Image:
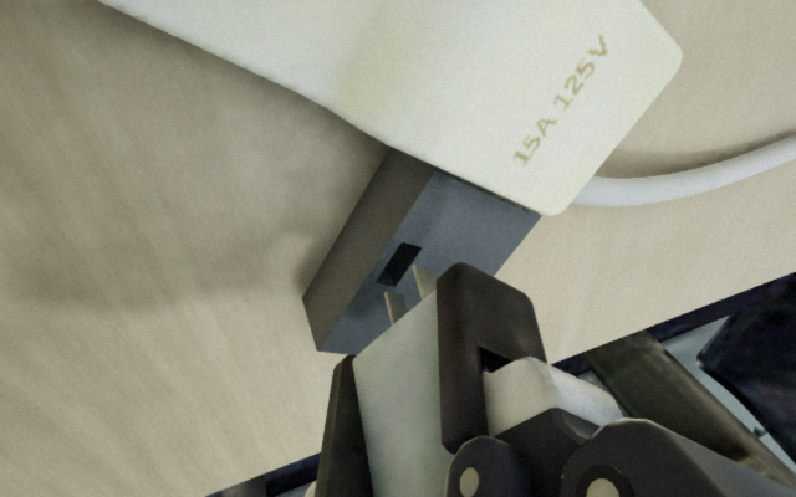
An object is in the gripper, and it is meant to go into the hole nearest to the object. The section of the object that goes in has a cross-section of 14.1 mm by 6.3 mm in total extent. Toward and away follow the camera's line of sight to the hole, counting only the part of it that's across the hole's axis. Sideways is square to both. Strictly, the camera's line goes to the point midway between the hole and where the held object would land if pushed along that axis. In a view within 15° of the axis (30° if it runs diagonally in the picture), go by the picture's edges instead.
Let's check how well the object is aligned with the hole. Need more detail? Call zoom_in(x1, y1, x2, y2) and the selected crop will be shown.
zoom_in(350, 190, 590, 430)
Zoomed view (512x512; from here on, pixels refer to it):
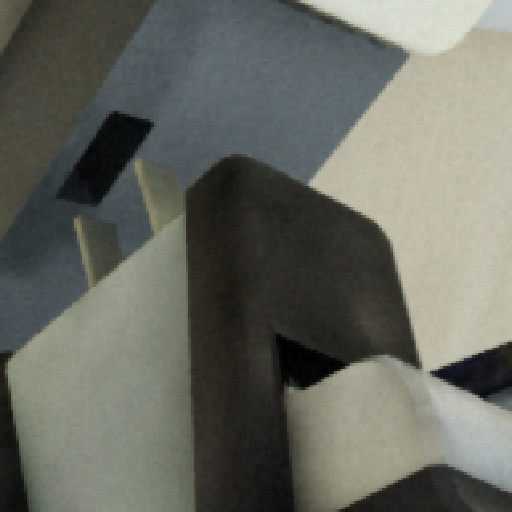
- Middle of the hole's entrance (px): (104, 160)
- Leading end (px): (123, 193)
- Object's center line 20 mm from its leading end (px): (160, 336)
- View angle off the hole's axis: 46°
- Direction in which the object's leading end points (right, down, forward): [-0.20, -0.76, 0.61]
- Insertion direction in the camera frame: [-0.35, -0.60, 0.72]
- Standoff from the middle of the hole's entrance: 8 mm
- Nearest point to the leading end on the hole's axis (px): (125, 198)
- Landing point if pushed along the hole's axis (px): (102, 156)

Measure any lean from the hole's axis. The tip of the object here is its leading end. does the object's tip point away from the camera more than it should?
no

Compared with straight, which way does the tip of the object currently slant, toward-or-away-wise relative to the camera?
Toward the camera

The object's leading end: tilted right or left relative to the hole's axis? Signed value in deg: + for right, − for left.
12

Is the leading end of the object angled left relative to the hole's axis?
No

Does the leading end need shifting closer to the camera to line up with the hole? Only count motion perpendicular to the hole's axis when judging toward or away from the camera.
No
